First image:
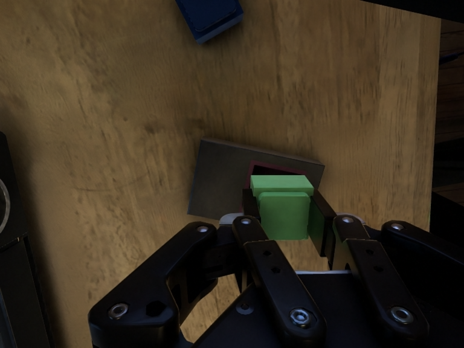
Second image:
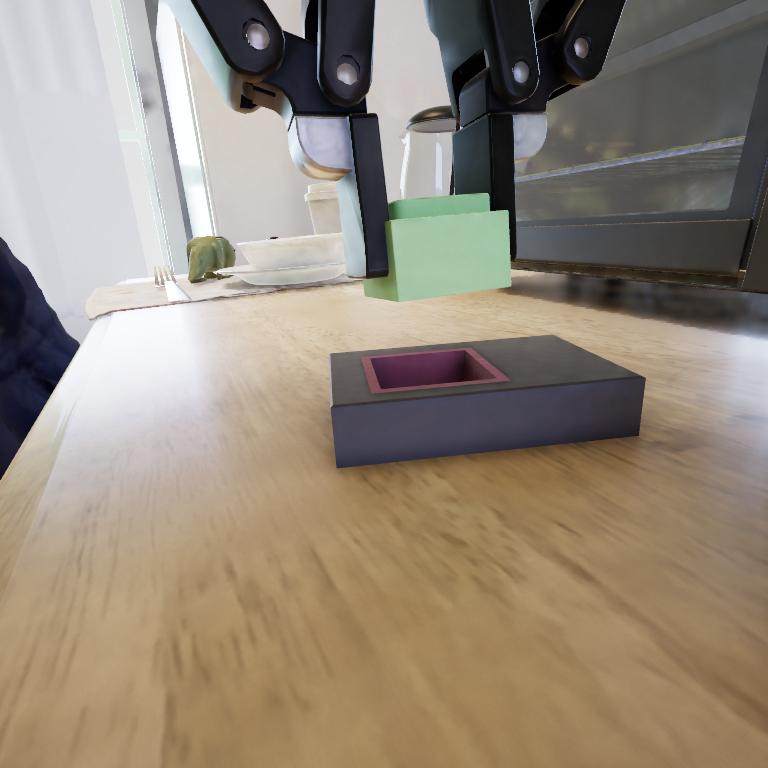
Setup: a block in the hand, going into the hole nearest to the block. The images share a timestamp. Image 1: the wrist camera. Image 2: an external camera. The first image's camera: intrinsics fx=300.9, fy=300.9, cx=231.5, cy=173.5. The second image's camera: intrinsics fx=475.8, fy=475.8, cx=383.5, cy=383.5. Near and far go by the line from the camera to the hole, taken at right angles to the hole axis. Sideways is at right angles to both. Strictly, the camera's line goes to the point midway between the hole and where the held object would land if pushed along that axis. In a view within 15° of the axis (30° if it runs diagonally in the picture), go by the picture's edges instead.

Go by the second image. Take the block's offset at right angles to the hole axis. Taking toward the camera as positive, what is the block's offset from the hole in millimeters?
2.6 mm
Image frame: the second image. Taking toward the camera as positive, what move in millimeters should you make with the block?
-2.6 mm
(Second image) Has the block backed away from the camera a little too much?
No
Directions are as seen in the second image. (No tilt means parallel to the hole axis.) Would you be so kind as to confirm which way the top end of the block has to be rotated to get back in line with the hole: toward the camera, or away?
Toward
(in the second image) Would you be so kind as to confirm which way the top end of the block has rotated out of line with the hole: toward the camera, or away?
Away
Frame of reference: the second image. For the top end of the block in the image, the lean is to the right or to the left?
left
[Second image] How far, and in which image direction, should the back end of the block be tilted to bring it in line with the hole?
3° to the right
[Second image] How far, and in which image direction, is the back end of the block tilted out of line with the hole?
3° to the left
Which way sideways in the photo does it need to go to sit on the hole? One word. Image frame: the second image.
left
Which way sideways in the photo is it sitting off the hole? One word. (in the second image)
right
